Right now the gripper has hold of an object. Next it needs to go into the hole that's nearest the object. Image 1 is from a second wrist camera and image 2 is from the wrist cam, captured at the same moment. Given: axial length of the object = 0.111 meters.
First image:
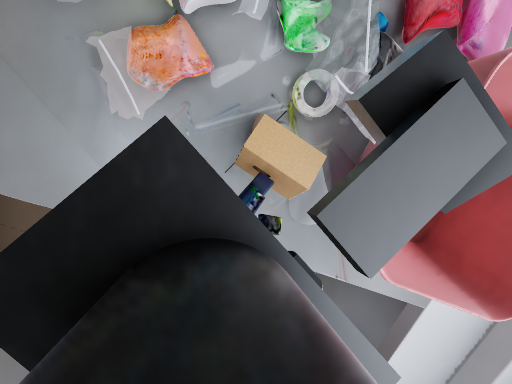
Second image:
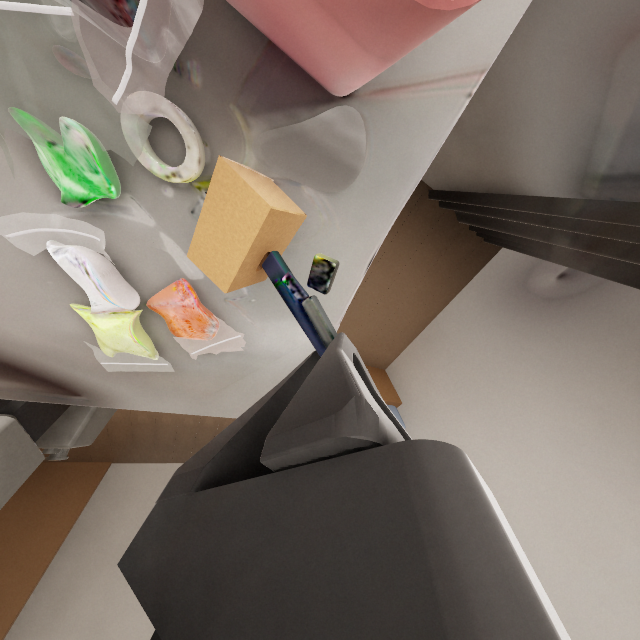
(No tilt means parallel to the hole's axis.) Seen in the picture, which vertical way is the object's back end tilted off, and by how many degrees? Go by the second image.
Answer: Down, 13°
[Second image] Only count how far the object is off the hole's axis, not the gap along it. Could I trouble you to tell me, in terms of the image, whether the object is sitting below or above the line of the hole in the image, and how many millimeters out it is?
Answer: Above, 4 mm
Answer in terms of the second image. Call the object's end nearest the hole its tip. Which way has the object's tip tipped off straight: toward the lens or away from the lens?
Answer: Away from the lens, by 3°.
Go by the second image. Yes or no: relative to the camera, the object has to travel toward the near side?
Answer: No
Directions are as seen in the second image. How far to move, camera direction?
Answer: 5 mm away from the camera.
